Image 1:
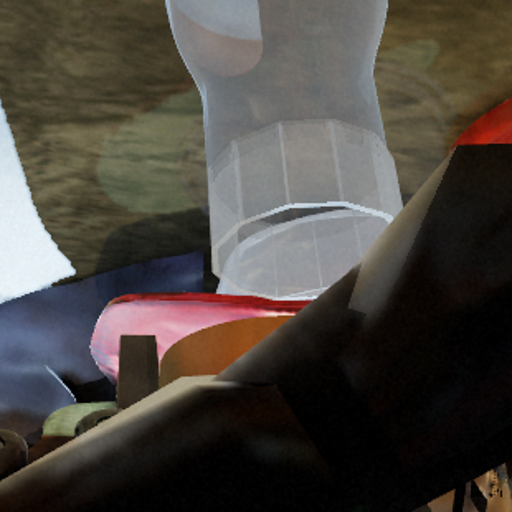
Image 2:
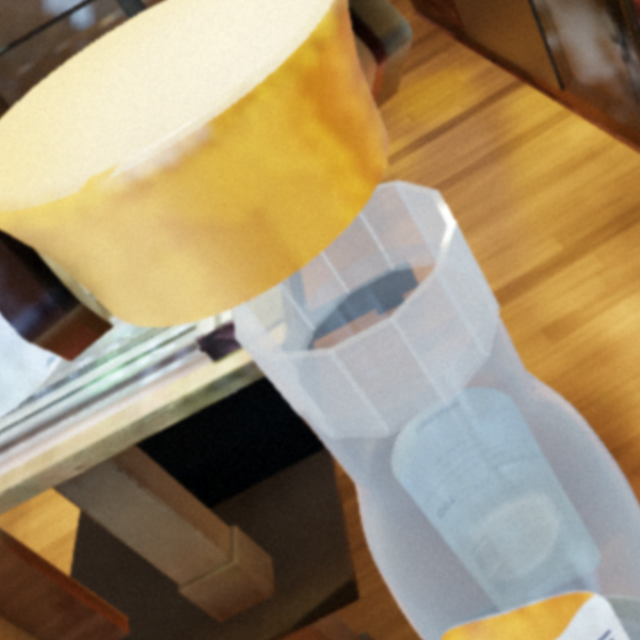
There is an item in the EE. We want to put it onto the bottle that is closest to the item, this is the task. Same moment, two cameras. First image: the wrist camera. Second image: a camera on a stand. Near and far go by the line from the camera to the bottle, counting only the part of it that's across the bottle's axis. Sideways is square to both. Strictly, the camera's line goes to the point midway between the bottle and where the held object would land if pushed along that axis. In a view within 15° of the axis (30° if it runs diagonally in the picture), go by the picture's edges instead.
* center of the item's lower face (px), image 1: [270, 364]
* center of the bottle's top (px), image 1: [307, 255]
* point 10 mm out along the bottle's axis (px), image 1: [313, 297]
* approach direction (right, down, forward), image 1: [0.00, -0.87, 0.50]
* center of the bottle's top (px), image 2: [339, 261]
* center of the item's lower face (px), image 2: [244, 205]
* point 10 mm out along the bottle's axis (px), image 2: [310, 217]
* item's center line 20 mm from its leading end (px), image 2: [161, 88]
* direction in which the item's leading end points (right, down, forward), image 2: [0.41, 0.73, 0.55]
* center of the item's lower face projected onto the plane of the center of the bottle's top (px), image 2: [318, 309]
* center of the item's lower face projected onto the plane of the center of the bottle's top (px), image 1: [262, 269]
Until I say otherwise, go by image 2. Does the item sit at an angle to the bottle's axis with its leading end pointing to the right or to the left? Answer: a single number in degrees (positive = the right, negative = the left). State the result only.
0.1
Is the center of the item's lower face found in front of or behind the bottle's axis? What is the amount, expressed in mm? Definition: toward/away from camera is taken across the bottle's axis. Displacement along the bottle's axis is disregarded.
in front, 8 mm
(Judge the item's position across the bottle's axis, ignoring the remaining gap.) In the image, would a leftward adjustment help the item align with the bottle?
No
